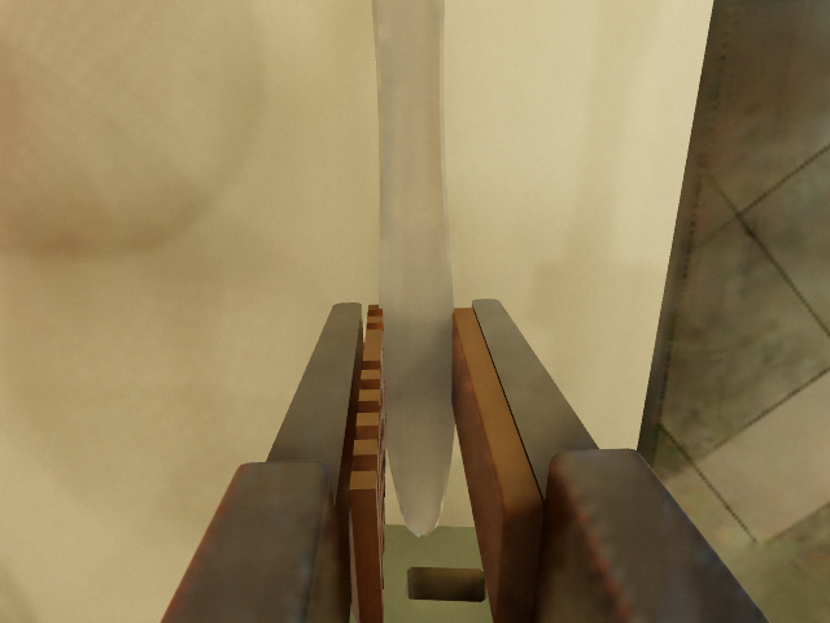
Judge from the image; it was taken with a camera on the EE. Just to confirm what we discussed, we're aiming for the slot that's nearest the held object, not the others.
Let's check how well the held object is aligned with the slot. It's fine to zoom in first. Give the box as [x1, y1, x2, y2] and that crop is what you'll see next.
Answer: [260, 223, 660, 623]
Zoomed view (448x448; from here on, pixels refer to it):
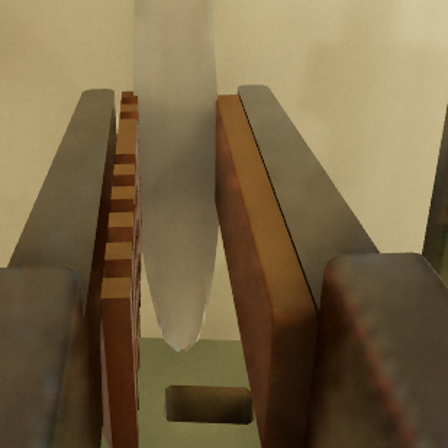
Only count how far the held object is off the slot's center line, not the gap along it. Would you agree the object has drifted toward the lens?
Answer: Yes
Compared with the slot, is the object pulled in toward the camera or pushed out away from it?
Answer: Pulled in
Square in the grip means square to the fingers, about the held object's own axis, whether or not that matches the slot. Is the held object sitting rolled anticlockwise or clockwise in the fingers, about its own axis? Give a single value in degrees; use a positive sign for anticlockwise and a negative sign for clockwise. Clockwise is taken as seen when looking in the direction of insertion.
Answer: +2
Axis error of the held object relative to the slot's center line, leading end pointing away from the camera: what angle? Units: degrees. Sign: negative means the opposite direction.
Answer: -5
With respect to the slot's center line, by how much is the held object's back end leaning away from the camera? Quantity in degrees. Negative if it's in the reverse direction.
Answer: +5
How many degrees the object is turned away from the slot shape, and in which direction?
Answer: 8° counterclockwise
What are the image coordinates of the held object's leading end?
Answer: (181, 345)
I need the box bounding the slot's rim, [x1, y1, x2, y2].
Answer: [162, 384, 254, 424]
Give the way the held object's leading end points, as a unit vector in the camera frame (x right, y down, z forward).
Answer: [0.03, 0.95, 0.30]
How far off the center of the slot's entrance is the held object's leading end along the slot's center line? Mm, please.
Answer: 17.9 mm
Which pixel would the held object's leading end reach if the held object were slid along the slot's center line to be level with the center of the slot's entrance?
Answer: (184, 432)
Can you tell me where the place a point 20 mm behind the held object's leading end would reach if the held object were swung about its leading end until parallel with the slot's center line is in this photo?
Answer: (178, 229)
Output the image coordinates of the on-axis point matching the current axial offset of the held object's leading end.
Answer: (208, 319)
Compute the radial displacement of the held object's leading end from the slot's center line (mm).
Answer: 6.5
